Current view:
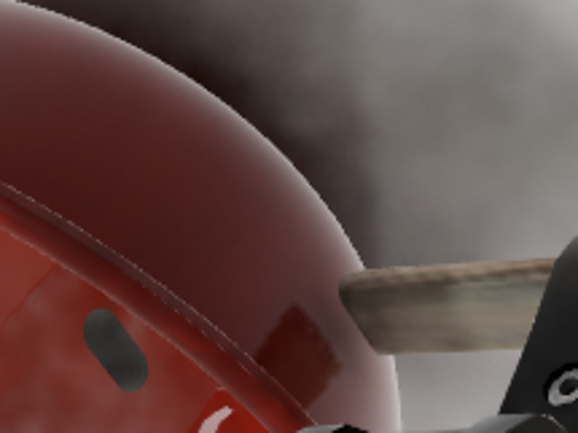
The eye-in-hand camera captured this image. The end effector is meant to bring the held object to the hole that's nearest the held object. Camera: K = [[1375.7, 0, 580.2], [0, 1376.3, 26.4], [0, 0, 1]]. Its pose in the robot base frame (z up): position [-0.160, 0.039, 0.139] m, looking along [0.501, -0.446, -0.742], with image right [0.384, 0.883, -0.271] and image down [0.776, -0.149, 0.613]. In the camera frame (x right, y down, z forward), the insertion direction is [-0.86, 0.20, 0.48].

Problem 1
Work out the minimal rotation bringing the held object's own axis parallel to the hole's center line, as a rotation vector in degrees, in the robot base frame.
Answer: [-5, 0, 0]
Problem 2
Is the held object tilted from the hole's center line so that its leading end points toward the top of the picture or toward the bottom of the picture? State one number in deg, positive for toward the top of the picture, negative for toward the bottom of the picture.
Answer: 3
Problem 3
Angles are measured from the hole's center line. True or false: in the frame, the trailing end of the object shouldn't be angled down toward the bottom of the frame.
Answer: True
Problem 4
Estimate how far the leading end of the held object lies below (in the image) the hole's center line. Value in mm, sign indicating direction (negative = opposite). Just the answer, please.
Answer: -1
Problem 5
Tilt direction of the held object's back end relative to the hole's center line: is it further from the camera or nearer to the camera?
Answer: nearer
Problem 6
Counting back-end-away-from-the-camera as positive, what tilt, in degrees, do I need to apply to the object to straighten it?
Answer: 3 degrees
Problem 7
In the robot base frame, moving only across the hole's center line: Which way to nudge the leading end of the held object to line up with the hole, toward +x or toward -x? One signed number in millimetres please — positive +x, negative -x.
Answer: -2
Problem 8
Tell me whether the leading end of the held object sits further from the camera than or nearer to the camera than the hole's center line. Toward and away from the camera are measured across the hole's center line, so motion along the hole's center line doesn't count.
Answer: further
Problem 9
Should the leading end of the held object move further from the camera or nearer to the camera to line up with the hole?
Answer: nearer
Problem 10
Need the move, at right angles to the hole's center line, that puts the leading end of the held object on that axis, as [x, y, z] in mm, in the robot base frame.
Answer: [-1.8, -0.1, 3.0]
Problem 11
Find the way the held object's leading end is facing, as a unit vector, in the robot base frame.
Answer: [0.06, -0.99, -0.08]
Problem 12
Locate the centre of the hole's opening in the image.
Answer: (116, 350)
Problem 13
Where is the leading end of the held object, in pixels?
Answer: (362, 313)
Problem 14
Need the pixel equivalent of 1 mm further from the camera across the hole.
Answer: 5.3
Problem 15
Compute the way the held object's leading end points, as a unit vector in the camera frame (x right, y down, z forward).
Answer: [-0.83, 0.15, 0.54]
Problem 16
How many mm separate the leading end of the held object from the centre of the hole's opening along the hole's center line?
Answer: 44 mm
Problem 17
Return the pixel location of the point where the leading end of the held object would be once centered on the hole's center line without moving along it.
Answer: (346, 322)
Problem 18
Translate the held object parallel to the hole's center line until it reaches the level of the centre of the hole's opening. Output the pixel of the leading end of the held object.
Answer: (133, 342)
